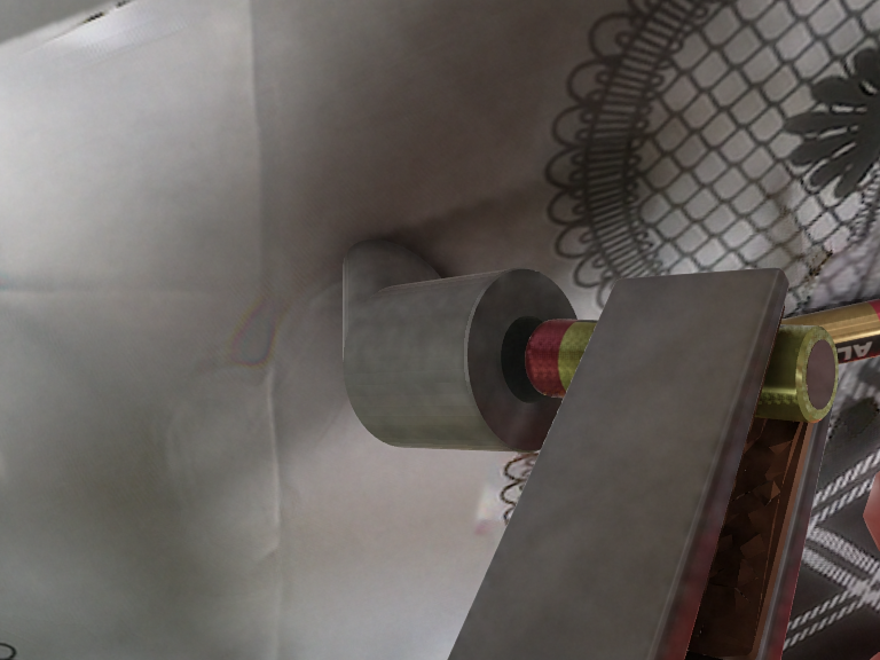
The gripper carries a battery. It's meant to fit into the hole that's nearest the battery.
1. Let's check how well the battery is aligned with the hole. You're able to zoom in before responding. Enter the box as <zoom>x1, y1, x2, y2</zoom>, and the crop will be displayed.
<zoom>390, 260, 610, 480</zoom>
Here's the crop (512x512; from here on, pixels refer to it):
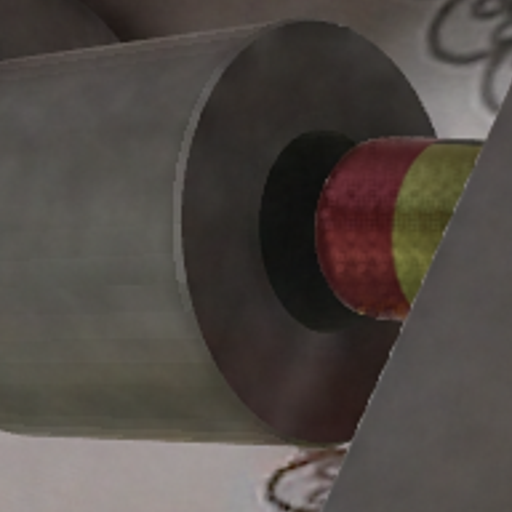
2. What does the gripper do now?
Tilt the battery's back end 5° up in the image, pivoting on its leading end. Shift the battery 5 mm farther from the camera. Then guide it straight in.
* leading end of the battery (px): (349, 225)
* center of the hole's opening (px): (327, 230)
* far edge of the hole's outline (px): (391, 227)
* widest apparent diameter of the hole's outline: 204 px
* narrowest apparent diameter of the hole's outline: 131 px
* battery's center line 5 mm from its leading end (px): (402, 229)
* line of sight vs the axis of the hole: 50°
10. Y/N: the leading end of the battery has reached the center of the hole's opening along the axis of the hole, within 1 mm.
no
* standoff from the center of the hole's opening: 7 mm
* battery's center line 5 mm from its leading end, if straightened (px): (401, 222)
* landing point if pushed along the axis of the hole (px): (282, 229)
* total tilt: 5°
